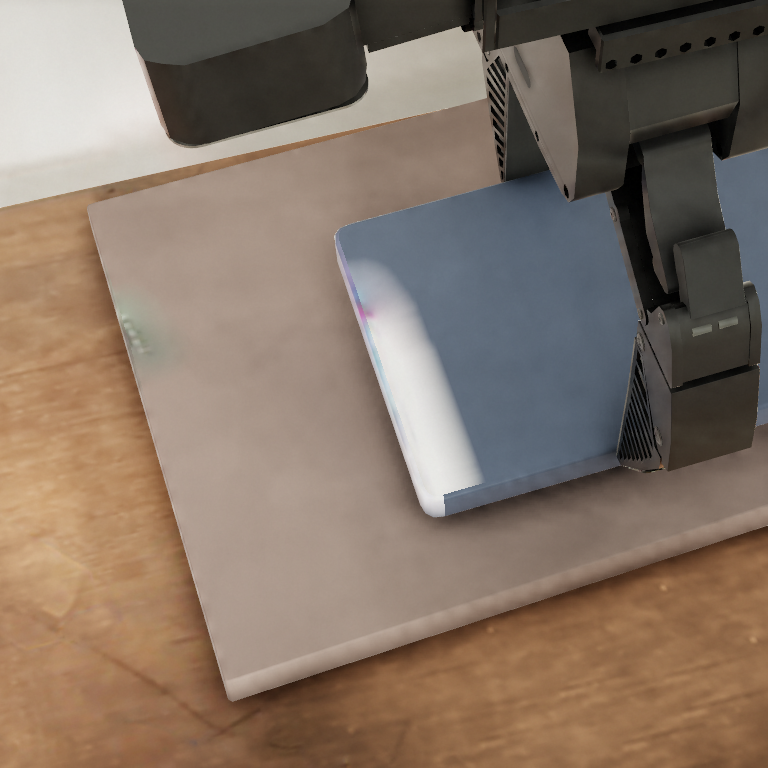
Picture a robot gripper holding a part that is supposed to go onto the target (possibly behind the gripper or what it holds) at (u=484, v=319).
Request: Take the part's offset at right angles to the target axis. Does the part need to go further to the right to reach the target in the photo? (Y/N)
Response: N

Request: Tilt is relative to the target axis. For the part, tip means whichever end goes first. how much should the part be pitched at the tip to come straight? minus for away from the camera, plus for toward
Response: +9°

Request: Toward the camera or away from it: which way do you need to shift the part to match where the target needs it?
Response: Away

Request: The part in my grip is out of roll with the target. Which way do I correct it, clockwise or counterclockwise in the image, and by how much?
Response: Counterclockwise, by 3°.
